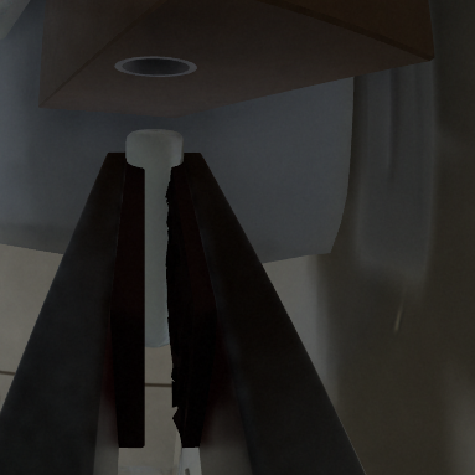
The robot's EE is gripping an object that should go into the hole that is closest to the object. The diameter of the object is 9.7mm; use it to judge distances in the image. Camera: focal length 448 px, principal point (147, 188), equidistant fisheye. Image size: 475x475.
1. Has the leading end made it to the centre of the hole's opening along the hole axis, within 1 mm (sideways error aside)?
No
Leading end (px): (154, 131)
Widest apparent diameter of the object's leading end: 58 px
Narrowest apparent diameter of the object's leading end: 6 px

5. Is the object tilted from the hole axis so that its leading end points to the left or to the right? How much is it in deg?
1° left

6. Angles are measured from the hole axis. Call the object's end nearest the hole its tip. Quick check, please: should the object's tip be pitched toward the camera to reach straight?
No

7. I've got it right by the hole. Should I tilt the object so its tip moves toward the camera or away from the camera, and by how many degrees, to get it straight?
Tip away from the camera, 12°
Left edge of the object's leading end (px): (126, 130)

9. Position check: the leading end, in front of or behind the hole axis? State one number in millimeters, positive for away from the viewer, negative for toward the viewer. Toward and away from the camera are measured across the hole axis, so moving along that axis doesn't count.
2
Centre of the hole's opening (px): (155, 67)
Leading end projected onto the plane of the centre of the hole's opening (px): (156, 70)
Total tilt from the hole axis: 12°
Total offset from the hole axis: 2 mm
